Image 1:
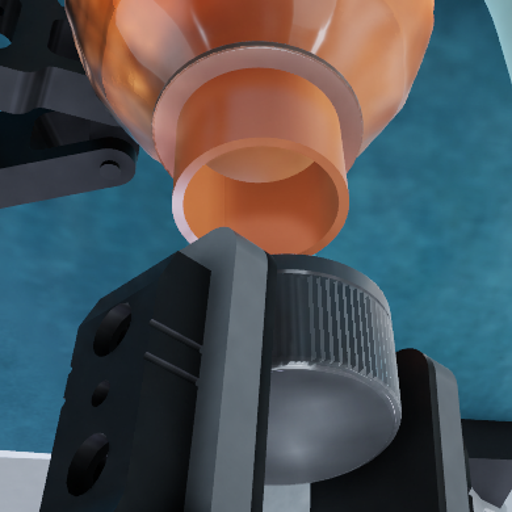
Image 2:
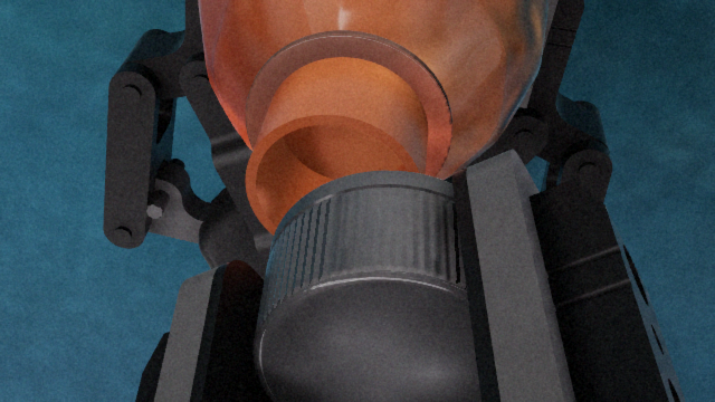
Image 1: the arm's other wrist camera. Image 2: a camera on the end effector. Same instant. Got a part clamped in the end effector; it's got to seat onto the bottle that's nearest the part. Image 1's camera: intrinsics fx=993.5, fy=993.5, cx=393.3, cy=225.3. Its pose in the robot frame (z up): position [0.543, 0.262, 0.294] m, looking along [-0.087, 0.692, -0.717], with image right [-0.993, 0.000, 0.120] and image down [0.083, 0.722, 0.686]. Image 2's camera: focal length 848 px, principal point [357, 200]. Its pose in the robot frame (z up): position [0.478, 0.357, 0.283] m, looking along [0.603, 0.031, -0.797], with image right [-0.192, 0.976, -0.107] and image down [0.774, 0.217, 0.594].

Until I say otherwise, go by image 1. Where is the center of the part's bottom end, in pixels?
[282, 324]
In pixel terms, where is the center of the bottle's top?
[261, 206]
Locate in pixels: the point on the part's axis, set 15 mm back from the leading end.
[285, 418]
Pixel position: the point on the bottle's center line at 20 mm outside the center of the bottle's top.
[265, 312]
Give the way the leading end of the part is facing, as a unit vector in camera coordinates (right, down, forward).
[-0.10, -0.73, 0.67]
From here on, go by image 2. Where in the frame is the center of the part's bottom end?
[389, 265]
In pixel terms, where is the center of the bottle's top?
[333, 192]
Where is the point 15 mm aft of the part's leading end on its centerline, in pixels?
[387, 357]
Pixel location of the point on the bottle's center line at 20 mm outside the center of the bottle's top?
[312, 289]
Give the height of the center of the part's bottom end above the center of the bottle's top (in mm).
14.6 mm
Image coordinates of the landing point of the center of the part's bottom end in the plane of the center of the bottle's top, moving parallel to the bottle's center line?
[397, 196]
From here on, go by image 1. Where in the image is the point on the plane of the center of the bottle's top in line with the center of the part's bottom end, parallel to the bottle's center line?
[278, 249]
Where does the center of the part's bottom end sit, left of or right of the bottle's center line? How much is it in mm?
right, 2.2 mm
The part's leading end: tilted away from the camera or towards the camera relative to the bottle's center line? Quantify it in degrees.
towards, 4°
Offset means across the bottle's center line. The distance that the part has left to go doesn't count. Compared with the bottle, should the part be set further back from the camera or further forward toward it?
Further forward
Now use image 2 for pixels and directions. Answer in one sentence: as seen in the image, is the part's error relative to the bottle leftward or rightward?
Its error is rightward.
